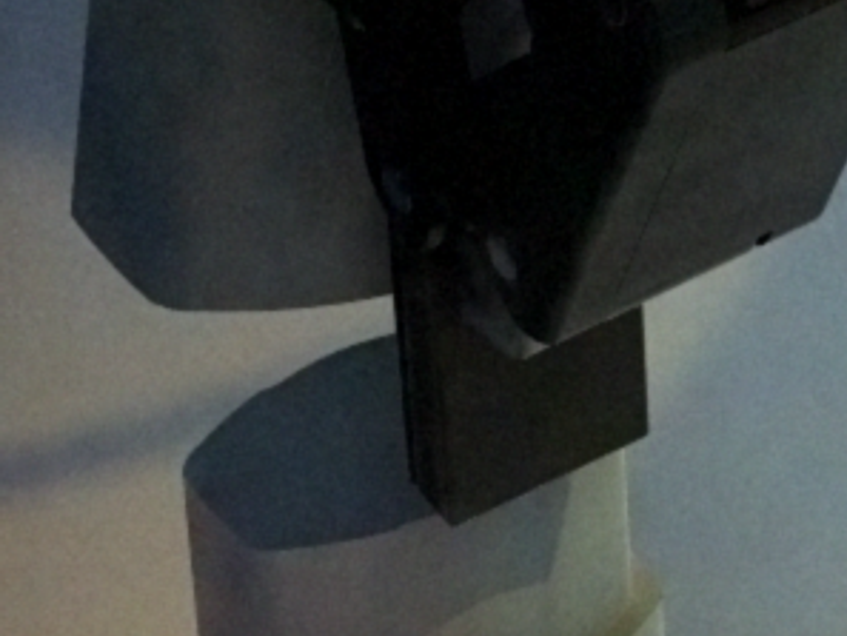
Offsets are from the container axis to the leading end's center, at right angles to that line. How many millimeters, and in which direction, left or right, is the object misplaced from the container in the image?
5 mm, left
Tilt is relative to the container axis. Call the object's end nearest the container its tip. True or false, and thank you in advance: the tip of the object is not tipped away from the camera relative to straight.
True
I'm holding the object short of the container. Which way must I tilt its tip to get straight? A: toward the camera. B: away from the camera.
B
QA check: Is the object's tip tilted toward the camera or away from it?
The tip is tilted 3° toward the camera.
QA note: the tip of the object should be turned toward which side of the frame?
Right
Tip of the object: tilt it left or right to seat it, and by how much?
Right by 8°
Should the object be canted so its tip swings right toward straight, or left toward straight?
Right
